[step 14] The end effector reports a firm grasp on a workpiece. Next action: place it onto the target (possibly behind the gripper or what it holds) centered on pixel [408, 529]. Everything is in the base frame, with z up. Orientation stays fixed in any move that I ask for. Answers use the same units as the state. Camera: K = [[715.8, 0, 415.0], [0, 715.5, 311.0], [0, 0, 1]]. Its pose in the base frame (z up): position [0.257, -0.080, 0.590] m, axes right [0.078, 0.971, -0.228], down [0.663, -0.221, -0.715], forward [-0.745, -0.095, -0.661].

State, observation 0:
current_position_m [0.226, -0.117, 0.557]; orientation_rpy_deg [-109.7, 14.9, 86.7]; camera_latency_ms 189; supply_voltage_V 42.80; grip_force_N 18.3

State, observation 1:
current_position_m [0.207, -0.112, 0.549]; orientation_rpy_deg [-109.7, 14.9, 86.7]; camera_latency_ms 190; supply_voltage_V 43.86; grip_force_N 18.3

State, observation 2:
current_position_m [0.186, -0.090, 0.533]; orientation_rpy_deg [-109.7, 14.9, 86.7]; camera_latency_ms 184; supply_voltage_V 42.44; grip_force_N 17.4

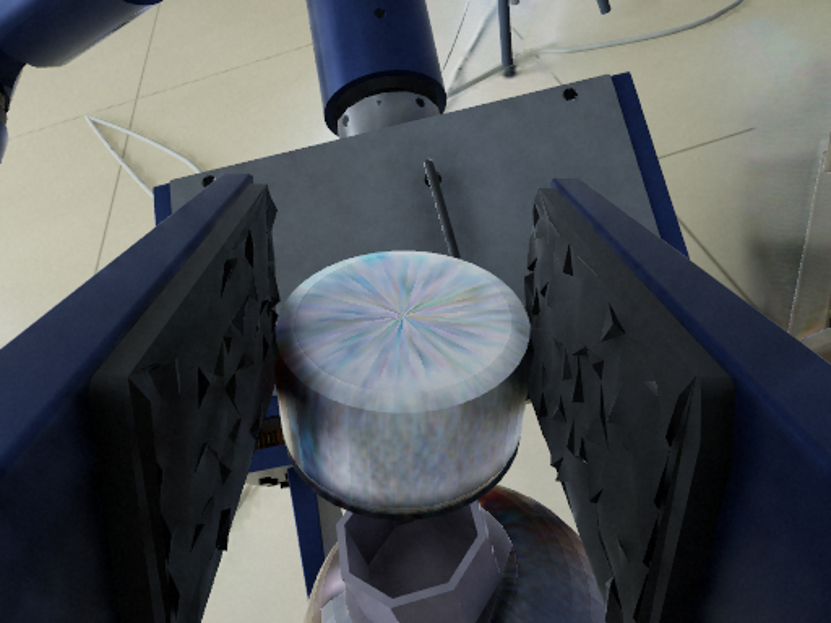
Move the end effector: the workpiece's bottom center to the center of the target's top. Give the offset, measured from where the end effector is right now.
[-0.002, -0.006, -0.031]
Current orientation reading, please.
[-109.7, 14.9, 86.7]
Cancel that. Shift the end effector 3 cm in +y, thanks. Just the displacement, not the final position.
[0.000, 0.030, 0.000]
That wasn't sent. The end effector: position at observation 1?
[0.207, -0.112, 0.549]
